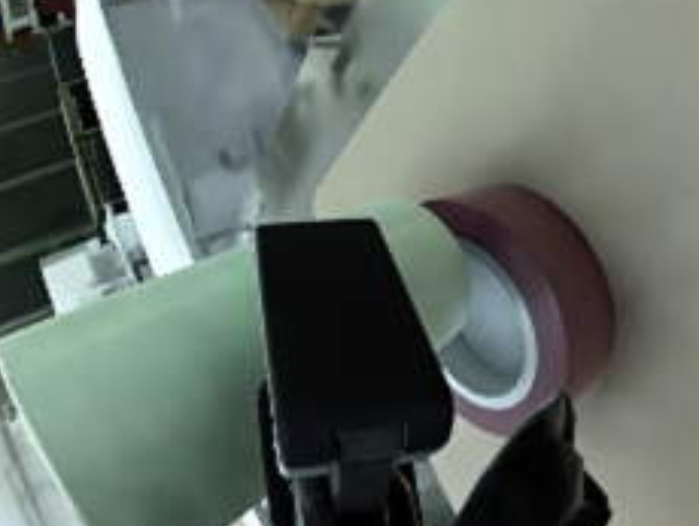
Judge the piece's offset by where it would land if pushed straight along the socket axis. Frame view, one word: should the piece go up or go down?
down
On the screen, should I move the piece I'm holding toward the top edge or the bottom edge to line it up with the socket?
bottom
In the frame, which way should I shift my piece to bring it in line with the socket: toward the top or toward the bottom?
bottom
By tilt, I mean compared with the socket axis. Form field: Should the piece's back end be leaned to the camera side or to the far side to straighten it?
The back end should be leaned 8° to the far side.
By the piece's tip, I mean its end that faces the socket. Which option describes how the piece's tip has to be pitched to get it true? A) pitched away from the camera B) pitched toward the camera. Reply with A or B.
B
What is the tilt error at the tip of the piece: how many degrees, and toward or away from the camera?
8° away from the camera
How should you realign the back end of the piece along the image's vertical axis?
Tilt it up
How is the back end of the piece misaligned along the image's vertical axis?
Tilted down
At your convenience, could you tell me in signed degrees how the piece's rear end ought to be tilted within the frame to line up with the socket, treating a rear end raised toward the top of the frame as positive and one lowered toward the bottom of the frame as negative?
+6°
